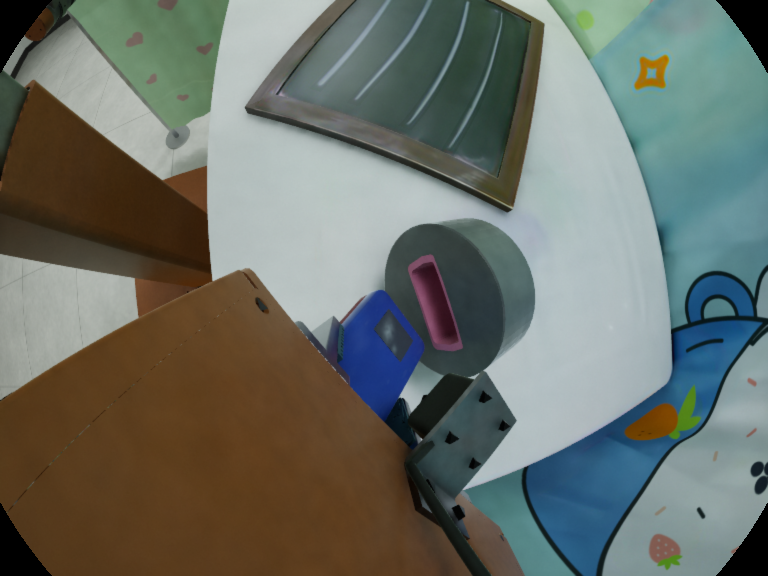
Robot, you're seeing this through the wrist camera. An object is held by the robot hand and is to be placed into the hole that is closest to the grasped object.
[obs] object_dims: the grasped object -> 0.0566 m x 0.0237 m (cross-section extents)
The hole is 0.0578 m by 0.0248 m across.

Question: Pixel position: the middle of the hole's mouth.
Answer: (434, 305)

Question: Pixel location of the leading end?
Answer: (395, 319)

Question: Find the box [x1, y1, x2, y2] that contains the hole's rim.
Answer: [412, 261, 457, 344]

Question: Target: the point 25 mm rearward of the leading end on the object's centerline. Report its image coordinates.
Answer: (378, 343)

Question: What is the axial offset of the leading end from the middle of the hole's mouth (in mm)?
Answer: 18.3

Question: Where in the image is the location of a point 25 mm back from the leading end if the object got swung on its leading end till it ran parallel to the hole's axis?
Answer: (366, 331)

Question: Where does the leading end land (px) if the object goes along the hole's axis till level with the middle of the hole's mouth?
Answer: (414, 312)

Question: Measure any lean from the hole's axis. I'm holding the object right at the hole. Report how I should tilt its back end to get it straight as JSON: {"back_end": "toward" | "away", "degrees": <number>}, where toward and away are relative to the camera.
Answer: {"back_end": "away", "degrees": 11}

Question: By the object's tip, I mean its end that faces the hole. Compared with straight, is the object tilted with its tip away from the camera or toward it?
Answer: It's tilted with its tip away from the camera.

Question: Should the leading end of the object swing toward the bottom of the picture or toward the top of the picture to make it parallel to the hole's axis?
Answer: down

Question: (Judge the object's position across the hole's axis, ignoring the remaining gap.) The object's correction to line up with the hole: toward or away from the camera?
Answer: Toward
